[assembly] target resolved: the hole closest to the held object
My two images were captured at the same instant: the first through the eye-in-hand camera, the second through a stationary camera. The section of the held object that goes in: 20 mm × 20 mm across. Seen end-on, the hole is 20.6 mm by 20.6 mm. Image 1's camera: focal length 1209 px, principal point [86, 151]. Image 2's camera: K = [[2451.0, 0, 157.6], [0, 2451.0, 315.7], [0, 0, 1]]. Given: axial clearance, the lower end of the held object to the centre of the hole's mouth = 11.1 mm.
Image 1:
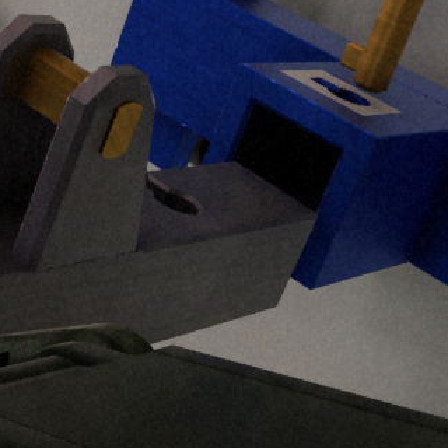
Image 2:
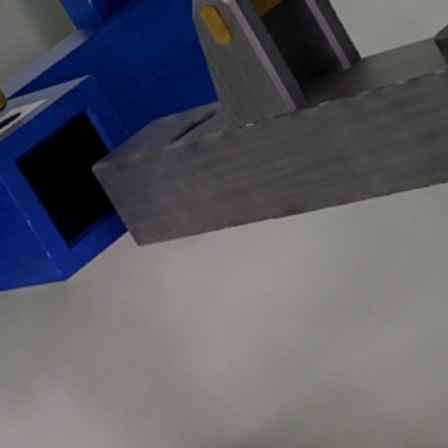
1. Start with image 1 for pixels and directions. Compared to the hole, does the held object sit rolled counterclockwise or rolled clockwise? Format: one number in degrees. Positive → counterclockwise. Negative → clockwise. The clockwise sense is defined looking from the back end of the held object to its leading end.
-1
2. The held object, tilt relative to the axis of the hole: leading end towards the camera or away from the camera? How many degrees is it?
1 degree away
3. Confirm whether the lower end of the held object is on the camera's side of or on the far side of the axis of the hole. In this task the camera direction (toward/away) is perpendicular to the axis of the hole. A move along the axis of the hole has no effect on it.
camera's side
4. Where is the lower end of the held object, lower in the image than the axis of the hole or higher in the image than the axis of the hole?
lower
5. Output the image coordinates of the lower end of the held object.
[255, 233]
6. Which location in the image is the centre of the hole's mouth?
[275, 174]
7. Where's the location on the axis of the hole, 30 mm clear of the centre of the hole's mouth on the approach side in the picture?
[179, 188]
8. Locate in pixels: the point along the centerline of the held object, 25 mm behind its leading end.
[173, 250]
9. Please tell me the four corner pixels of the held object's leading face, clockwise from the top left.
[234, 158], [321, 213], [277, 310], [194, 252]
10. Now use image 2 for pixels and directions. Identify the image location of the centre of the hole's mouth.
[78, 176]
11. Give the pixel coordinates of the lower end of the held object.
[146, 183]
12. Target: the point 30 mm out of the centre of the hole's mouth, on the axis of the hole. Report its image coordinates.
[152, 159]
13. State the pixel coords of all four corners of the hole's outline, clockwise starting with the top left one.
[16, 161], [87, 108], [139, 191], [69, 246]
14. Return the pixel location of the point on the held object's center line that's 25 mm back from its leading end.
[211, 167]
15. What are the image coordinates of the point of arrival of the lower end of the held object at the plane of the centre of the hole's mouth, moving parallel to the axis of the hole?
[119, 189]
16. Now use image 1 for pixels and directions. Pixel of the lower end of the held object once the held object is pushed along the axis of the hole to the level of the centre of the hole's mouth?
[288, 227]
